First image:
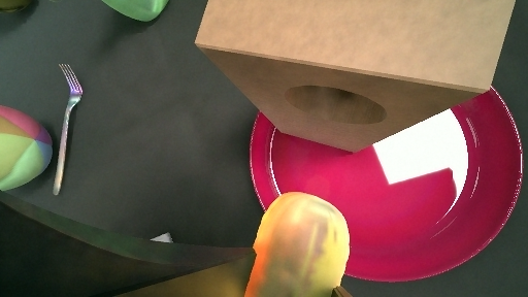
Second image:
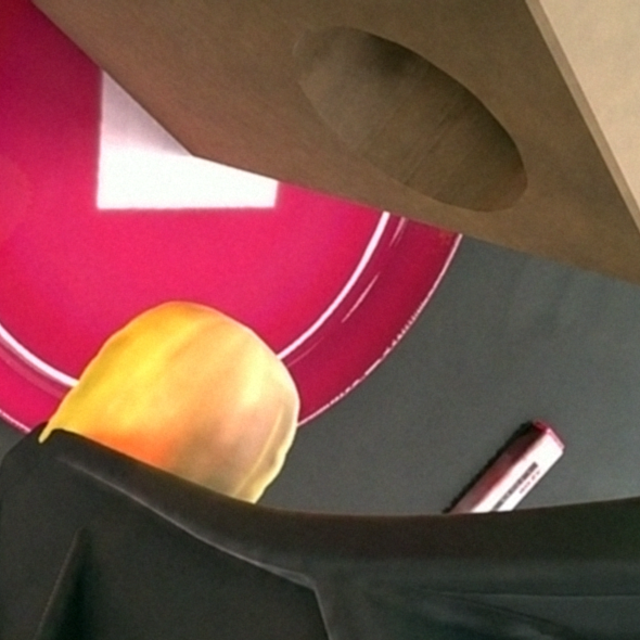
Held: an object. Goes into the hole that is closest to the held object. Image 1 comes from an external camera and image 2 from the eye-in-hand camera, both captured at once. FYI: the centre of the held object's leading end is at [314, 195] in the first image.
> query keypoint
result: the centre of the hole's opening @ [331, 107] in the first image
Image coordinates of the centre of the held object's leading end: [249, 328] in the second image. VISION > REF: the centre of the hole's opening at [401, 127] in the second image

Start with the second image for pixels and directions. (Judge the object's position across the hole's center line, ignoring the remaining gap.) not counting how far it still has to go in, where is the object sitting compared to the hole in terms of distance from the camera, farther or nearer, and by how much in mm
farther, 6 mm
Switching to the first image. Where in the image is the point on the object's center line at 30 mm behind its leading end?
[291, 269]
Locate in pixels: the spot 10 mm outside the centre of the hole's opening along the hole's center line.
[323, 132]
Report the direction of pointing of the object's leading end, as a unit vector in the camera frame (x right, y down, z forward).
[0.30, -0.95, 0.02]
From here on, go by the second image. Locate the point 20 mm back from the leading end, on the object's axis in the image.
[171, 429]
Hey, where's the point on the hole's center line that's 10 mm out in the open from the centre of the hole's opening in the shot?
[354, 188]
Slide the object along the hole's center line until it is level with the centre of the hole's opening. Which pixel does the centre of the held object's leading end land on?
[393, 141]
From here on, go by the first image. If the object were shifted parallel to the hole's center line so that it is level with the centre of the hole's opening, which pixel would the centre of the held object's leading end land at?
[339, 113]
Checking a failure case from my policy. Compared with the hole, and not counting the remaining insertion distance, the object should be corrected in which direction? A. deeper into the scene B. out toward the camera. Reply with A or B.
B
